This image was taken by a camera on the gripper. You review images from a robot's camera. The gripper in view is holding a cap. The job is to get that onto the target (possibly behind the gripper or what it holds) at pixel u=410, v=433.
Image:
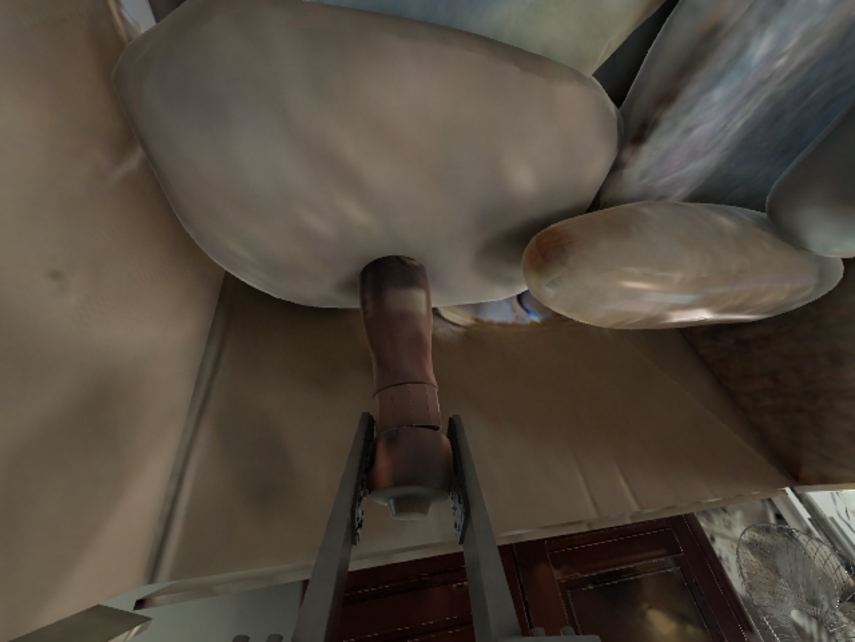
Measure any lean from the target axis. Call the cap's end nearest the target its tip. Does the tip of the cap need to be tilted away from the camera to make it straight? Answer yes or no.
no

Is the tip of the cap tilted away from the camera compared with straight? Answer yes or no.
yes

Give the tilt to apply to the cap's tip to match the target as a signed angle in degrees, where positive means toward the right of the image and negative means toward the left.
-8°

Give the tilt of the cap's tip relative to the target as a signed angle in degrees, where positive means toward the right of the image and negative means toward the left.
+8°
